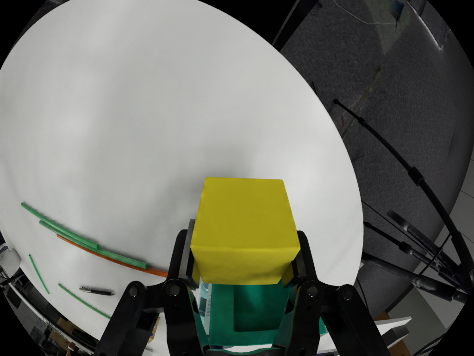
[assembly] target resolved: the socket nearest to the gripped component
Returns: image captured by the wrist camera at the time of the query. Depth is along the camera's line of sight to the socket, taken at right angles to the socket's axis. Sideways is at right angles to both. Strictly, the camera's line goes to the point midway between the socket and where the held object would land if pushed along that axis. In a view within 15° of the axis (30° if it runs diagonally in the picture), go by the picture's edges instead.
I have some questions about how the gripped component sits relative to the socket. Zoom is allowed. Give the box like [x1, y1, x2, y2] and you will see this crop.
[150, 156, 350, 356]
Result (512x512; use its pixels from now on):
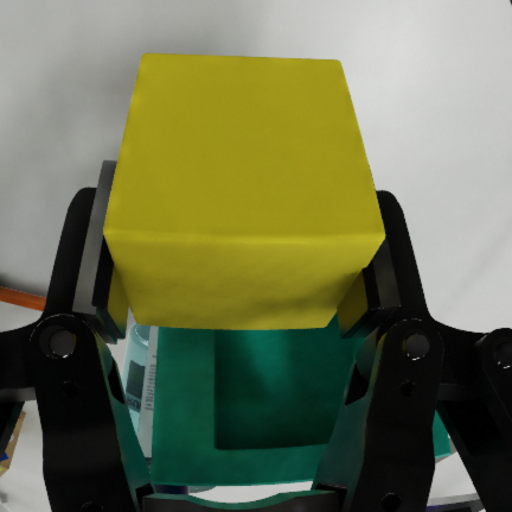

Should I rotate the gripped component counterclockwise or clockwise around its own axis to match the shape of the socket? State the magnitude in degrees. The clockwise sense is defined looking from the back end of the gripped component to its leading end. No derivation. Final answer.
Counterclockwise, 1.1°

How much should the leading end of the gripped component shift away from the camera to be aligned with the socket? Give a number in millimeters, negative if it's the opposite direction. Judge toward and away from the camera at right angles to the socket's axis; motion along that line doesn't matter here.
-21

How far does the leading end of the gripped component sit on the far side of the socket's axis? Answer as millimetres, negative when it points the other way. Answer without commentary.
+21

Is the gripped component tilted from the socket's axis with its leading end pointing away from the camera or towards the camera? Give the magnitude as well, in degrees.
Towards, 0.9°

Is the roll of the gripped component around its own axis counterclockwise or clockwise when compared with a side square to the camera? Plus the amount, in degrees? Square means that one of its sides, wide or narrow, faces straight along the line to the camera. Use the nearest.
Counterclockwise, 5.3°

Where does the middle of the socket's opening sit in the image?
(301, 363)

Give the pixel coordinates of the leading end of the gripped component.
(232, 247)

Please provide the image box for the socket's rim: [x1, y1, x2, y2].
[213, 281, 394, 449]

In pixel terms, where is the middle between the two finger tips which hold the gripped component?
(238, 175)

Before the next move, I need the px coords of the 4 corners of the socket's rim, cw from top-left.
(214, 287), (370, 281), (394, 433), (213, 449)

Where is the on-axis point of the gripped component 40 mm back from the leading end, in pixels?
(241, 160)

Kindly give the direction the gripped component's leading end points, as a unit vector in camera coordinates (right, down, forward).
[-0.03, 0.79, 0.62]

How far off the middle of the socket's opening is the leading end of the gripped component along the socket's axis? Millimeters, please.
19 mm

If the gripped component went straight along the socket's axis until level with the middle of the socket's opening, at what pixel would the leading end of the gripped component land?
(229, 273)
